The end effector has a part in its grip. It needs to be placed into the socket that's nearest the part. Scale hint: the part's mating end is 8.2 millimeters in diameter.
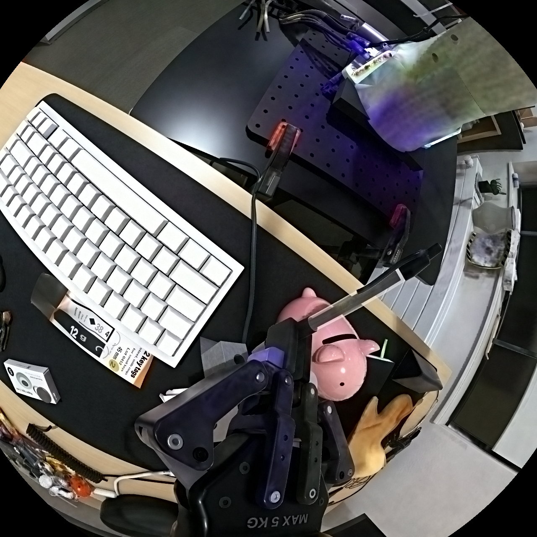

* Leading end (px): (253, 352)
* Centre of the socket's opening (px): (239, 360)
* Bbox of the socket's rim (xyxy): [233, 354, 244, 366]
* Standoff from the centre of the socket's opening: 15 mm
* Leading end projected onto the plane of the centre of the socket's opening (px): (241, 359)
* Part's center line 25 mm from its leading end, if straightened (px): (276, 338)

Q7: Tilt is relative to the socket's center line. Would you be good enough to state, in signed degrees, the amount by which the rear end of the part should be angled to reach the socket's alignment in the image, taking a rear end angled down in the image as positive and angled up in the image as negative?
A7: -5°

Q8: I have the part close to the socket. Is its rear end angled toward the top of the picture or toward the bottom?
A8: Bottom

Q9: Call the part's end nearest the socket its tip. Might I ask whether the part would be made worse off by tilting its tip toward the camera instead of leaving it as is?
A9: No

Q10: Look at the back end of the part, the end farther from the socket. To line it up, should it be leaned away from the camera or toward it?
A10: Away

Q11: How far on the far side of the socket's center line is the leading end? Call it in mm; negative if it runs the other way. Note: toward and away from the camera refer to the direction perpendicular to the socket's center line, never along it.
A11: 2

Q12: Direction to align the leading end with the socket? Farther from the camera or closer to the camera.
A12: Closer
